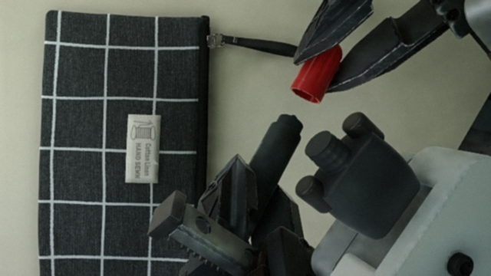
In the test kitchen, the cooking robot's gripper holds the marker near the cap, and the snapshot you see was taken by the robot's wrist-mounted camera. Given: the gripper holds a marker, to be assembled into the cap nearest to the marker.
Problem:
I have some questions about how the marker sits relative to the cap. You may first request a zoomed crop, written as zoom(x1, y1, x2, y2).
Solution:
zoom(220, 80, 350, 210)
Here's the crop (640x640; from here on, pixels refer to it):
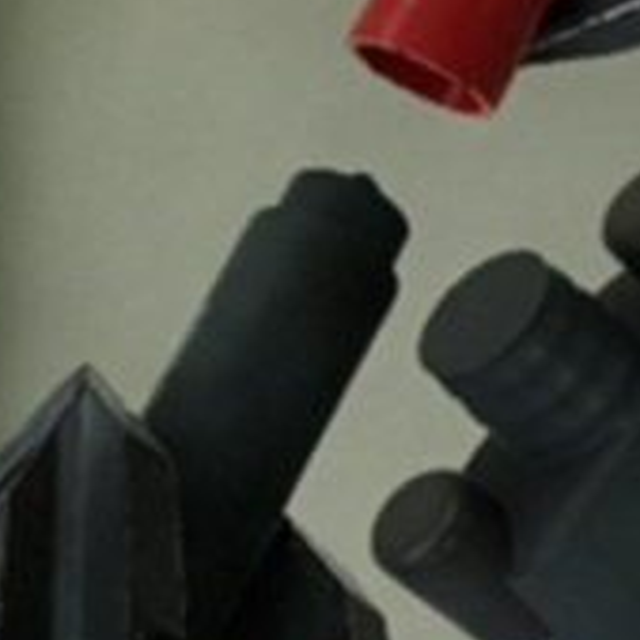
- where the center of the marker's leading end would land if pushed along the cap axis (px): [418, 80]
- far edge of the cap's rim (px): [411, 92]

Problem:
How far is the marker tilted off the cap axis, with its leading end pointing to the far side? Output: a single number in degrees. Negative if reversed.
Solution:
+20.4

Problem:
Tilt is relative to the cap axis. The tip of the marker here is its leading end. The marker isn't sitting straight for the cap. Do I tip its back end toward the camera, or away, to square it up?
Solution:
Away
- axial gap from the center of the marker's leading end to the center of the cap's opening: 13 mm
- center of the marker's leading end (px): [367, 176]
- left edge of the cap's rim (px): [354, 46]
